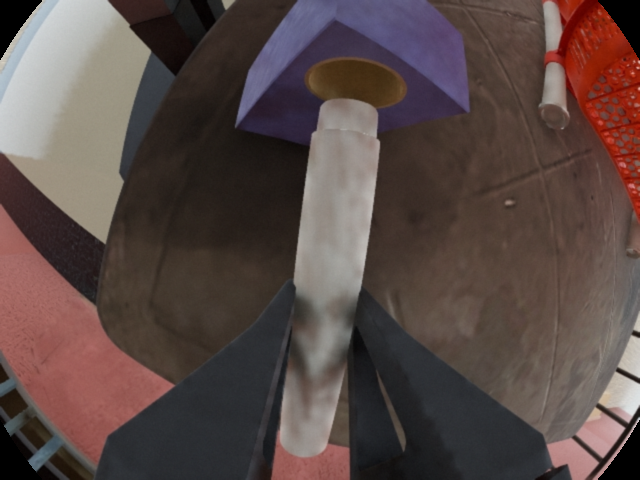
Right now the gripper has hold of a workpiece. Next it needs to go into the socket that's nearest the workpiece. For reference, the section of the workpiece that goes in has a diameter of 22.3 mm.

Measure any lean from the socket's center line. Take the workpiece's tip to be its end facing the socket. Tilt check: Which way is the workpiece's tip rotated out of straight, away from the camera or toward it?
The tip is rotated 5.5° toward the camera.
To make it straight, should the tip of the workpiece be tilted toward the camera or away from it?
The tip should be tilted 5.5° away from the camera.
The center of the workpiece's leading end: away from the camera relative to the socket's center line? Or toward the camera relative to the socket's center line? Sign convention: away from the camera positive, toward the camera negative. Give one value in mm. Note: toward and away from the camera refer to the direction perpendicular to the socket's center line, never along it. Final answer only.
9.0
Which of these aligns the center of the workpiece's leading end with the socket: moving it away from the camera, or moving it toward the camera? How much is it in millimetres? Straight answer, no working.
Toward, 9.0 mm
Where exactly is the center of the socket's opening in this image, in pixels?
(355, 87)
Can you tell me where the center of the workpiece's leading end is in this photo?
(349, 108)
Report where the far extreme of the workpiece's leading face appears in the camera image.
(348, 117)
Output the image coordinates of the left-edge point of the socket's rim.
(308, 82)
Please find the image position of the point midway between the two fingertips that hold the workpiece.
(323, 295)
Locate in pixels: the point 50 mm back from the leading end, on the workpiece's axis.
(330, 258)
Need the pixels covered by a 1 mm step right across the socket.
3.3
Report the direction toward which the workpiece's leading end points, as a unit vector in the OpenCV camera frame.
[0.12, -0.98, -0.17]
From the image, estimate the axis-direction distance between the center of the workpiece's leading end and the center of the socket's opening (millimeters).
3.6 mm
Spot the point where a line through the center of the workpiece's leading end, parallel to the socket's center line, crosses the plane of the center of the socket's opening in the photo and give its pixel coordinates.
(350, 99)
